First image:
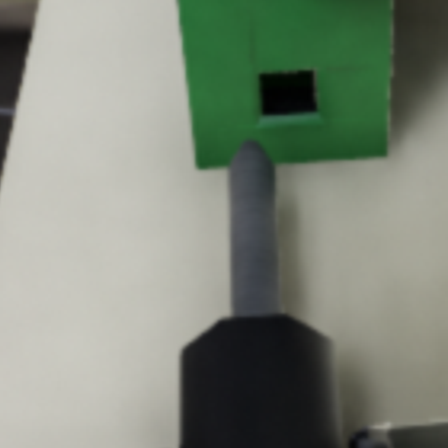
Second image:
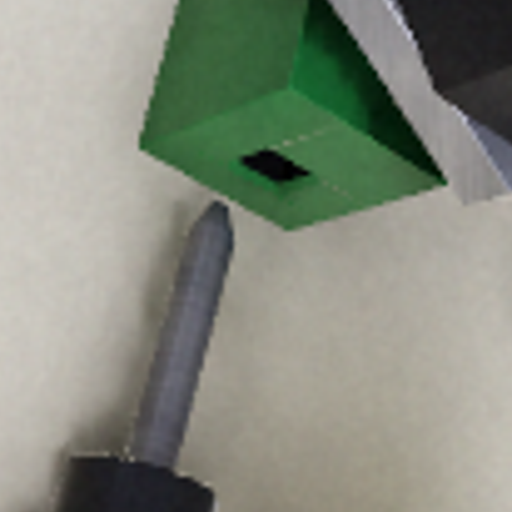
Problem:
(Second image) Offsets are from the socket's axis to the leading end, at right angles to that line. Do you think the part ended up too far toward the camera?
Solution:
Yes
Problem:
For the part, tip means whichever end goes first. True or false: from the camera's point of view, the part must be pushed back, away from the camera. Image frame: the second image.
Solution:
True
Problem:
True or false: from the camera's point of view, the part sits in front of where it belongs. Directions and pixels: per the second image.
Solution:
True
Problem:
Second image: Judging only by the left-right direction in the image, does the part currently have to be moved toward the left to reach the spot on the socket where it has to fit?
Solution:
No
